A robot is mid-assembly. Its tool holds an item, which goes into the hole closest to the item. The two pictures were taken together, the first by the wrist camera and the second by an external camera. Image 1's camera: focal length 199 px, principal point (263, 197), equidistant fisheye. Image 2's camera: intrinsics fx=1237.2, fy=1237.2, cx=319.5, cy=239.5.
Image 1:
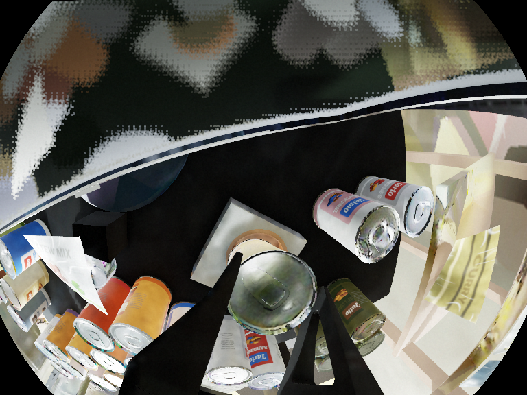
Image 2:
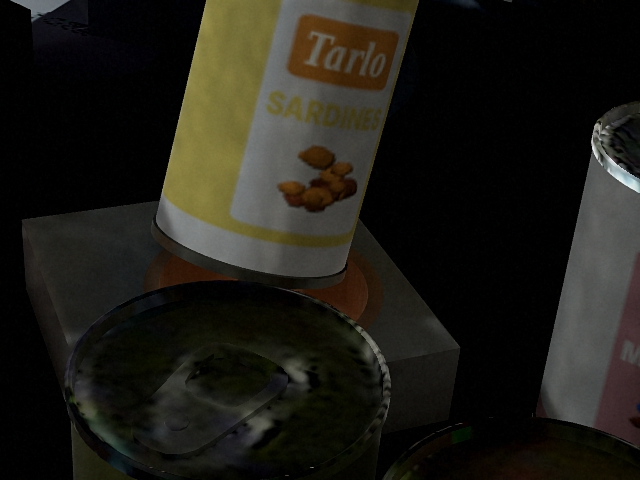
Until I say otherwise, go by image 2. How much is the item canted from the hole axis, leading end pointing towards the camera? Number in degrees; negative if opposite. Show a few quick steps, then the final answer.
If it were straight, the item would be seen about 57° from end-on
It's seen about 73° from end-on
Its rear end leans 73 - 57 = 16° further from the camera, so its leading end points nearer to the camera
=> 16

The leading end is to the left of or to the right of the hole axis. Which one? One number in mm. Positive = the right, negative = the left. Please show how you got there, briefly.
Leading end at (248, 249), hole at (264, 285)
Gap along the axis ≈ 10.2 mm
Pushed straight in, it lands at (247, 281)
Its miss has a component of 16.9 px to the left
Scale that way ≈ 3.69 px/mm
Offset = 16.9 / 3.69 = 4.6 mm
=> -4.6

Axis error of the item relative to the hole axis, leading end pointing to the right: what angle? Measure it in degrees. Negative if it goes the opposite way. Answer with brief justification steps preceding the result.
Leading end at (248, 249)
50 mm back along its center line: (295, 68)
If it were straight, that would be at (257, 79)
The difference has a component of 37.5 px to the right
At about 3.99 px/mm, that's 37.5 / 3.99 = 9.4 mm
Its rear end leans asin(9.4 / 50) = 11° that way, so its leading end points to the left
=> -11

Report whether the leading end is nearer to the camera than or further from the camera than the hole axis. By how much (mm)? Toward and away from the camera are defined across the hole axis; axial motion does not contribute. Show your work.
Image 2: leading end at (248, 249), hole at (264, 285)
Image 1: leading end at (254, 264), hole at (257, 258)
Let g be the gap along the axis, d the offset away from image 2's camera, and s the offset to the right in image 2
s ≈ -4.6 mm
In image 2 it looks 9.2 mm out along the axis: 0.82 g + 0.57 d = 9.2
In image 1 it looks 5.5 mm out along the axis: 0.51 g - 0.8 d - 0.32 s = 5.5
Solving: g = 10.2 mm, d = 1.5 mm
=> 1.5 mm further

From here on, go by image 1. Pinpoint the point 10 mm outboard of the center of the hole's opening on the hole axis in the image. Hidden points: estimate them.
(258, 263)

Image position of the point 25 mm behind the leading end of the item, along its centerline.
(258, 270)

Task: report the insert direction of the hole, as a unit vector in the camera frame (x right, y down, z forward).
[-0.19, -0.20, 0.96]

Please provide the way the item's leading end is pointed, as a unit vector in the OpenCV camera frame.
[-0.17, 0.13, 0.98]

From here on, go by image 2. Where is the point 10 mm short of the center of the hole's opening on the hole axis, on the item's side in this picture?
(265, 254)

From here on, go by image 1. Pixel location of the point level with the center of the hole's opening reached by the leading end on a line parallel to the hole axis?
(252, 259)
